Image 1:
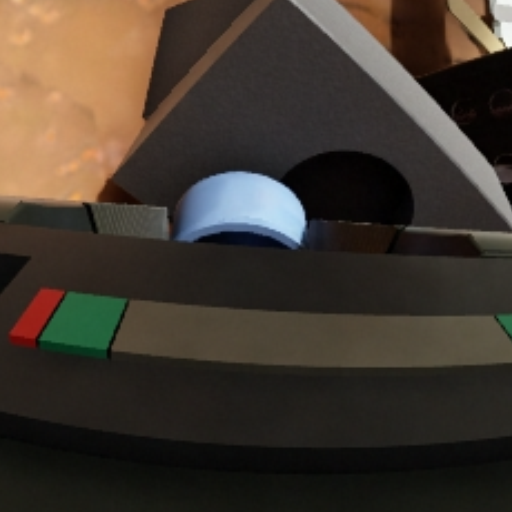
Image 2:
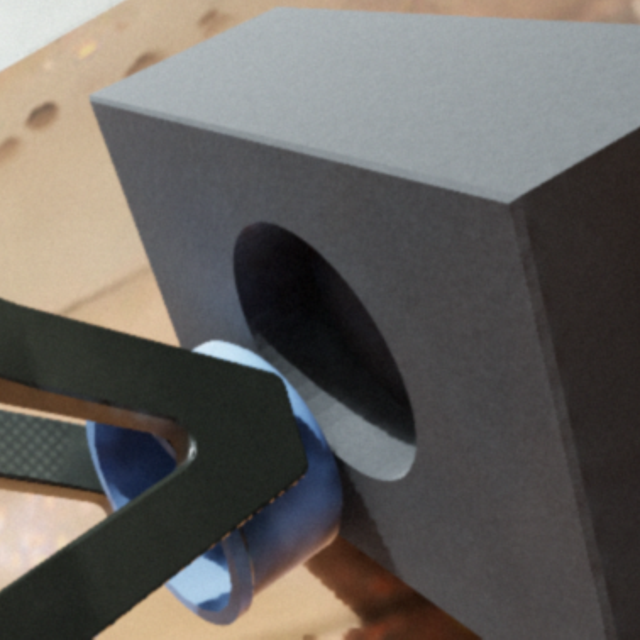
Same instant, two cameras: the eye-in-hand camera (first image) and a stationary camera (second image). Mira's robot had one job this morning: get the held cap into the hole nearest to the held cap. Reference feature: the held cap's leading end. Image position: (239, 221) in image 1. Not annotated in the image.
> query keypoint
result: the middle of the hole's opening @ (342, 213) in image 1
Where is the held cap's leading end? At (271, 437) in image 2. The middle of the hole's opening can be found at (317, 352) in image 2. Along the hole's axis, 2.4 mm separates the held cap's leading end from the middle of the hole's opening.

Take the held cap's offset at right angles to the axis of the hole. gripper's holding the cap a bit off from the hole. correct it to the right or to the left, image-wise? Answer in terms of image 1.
to the right
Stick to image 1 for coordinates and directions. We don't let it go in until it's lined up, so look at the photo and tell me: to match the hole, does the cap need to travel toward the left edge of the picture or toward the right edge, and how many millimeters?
Toward the right edge, 24.8 mm
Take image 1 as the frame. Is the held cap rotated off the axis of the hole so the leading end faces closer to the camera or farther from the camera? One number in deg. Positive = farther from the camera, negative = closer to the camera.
-1
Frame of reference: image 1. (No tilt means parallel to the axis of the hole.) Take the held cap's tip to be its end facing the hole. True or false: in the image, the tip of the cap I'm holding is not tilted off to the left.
False
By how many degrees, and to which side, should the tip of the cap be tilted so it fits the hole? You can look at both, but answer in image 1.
7° to the right
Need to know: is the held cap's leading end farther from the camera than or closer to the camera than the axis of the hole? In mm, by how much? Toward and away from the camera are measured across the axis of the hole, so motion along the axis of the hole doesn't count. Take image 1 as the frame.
farther, 3.8 mm
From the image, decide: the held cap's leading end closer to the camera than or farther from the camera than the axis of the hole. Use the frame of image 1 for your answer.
farther
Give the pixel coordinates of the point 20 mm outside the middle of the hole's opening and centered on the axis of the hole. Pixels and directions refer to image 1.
(343, 271)
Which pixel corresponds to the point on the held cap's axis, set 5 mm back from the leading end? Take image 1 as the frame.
(238, 235)
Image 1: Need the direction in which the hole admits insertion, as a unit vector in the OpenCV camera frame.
[0.14, -0.57, 0.81]
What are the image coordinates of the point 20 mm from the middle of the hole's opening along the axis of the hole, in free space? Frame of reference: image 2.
(182, 432)
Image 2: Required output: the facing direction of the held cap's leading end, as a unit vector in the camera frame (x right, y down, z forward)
[0.80, -0.42, 0.42]
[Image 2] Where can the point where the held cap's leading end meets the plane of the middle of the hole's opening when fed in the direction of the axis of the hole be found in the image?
(285, 429)
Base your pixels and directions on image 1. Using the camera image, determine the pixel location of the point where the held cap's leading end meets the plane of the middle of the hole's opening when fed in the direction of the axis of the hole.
(240, 215)
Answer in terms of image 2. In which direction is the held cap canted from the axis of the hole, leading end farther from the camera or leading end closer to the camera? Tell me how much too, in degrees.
farther, 7°
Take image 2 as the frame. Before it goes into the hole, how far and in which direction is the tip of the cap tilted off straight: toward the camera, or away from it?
7° away from the camera
